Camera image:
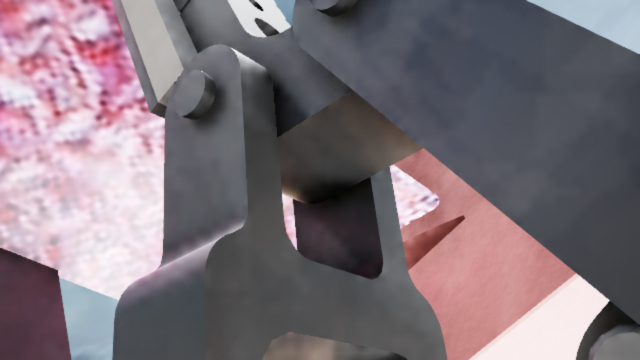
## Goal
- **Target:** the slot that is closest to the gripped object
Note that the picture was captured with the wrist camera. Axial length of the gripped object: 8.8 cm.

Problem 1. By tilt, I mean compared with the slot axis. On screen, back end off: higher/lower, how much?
Higher, 9°
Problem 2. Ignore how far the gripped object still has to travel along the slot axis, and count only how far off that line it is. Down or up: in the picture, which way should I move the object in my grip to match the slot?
down
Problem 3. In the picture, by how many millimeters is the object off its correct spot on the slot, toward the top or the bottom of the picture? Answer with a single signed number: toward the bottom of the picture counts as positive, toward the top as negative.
-1 mm
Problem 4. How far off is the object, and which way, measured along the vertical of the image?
1 mm toward the top
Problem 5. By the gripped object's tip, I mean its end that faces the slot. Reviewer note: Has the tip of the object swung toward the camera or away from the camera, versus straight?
The tip has swung 10° toward the camera.
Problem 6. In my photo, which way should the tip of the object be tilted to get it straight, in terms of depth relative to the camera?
Away from the camera
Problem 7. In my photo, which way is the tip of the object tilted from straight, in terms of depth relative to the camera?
Toward the camera
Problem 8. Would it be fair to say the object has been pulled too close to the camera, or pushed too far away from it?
pulled
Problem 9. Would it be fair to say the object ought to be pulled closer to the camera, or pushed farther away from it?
pushed
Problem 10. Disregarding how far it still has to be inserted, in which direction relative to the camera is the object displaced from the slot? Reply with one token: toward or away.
toward
